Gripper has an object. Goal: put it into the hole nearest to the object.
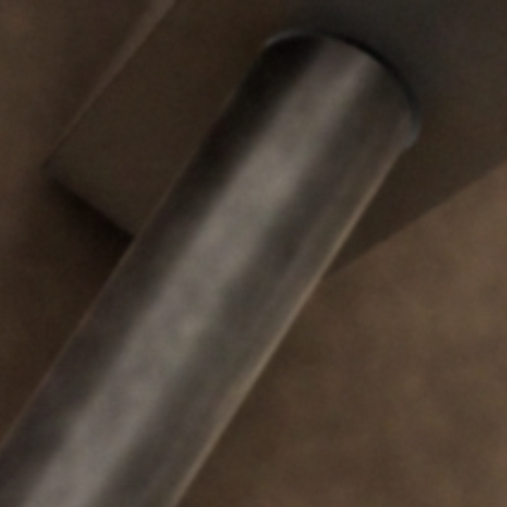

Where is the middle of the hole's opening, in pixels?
[335, 96]
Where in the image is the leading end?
[330, 99]
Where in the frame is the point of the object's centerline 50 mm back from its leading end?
[108, 442]
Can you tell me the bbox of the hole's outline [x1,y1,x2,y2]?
[254, 28, 421, 160]
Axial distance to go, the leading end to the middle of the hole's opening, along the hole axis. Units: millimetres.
3.2 mm
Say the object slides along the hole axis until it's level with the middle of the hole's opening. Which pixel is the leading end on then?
[344, 78]
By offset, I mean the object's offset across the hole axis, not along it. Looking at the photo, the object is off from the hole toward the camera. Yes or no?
Yes
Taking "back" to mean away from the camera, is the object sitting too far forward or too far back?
too far forward
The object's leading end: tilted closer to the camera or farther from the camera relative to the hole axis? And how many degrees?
farther, 1°
